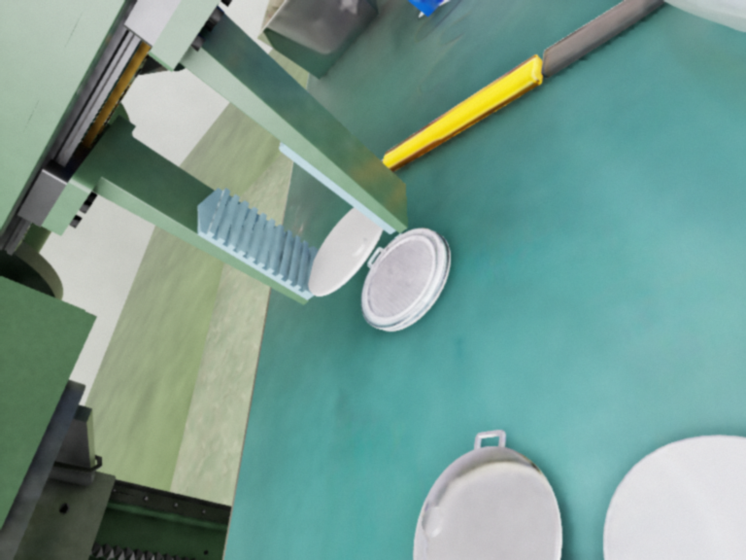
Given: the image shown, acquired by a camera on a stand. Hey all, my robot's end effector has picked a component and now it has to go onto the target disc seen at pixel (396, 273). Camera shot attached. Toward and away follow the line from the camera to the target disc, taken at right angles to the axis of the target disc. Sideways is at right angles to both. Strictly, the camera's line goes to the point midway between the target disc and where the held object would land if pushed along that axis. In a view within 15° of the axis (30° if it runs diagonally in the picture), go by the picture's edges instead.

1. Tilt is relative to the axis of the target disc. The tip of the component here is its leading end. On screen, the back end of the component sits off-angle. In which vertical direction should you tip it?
Down

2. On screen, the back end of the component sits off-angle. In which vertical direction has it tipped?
Up

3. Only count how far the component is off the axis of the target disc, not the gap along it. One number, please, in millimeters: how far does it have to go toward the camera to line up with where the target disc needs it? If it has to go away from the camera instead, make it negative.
+4.1 mm

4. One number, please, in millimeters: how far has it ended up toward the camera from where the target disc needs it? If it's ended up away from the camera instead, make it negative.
-4.1 mm

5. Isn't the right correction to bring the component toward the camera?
Yes

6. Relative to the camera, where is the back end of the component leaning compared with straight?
Away from the camera

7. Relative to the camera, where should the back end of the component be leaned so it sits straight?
Toward the camera
